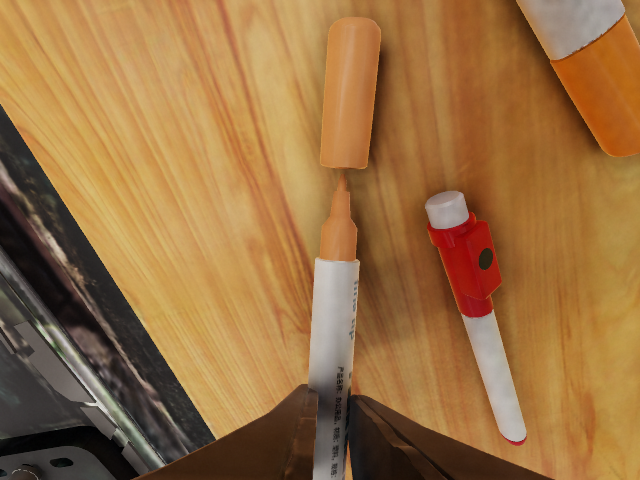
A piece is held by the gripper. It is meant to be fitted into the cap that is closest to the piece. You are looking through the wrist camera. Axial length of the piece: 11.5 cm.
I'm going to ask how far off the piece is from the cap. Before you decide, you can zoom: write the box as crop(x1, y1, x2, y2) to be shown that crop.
crop(290, 130, 440, 280)
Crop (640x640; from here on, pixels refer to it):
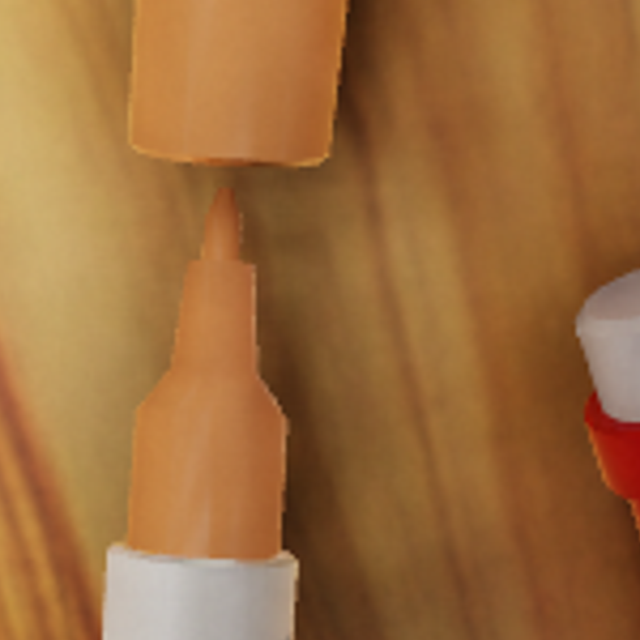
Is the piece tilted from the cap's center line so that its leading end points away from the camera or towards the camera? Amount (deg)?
Away, 19°
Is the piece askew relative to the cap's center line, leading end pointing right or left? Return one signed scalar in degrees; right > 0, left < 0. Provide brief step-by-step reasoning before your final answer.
Leading end at (225, 189)
20 mm back along its center line: (206, 489)
If it were straight, that would be at (201, 468)
The difference has a component of 6.7 px right
At about 14.32 px/mm, that's 6.7 / 14.32 = 0.5 mm
Its rear end leans asin(0.5 / 20) = 1° that way, so its leading end points left
Final answer: -1
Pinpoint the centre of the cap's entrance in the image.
(228, 155)
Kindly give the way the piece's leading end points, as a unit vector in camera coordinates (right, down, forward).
[0.06, -1.00, -0.05]
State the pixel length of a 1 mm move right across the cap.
15.7
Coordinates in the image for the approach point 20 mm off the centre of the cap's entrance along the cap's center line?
(202, 448)
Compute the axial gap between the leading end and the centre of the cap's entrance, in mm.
2.4 mm
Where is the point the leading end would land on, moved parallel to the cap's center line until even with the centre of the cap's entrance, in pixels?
(228, 151)
